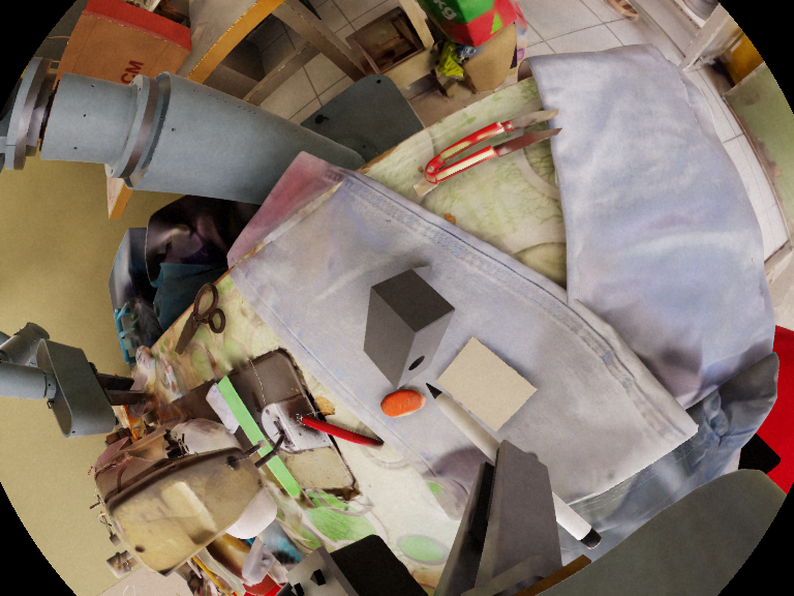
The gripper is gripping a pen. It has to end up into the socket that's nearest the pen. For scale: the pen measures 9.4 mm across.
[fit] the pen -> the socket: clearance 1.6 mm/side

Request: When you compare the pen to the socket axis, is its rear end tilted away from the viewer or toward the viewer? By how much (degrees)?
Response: Toward, 8 degrees
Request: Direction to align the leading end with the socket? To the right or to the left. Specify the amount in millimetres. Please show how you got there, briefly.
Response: Leading end at (425, 382), socket at (416, 363)
Gap along the axis ≈ 12.7 mm
Pushed straight in, it lands at (411, 367)
Its miss has a component of 6.5 px to the left
Scale that way ≈ 1.67 px/mm
Offset = 6.5 / 1.67 = 3.9 mm
=> Right, 3.9 mm
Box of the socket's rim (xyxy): [408, 355, 424, 370]
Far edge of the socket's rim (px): (418, 365)
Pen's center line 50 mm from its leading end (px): (486, 443)
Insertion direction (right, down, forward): [-0.63, -0.63, 0.46]
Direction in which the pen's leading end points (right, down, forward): [-0.61, -0.54, 0.58]
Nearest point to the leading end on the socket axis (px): (430, 378)
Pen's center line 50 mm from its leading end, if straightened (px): (484, 445)
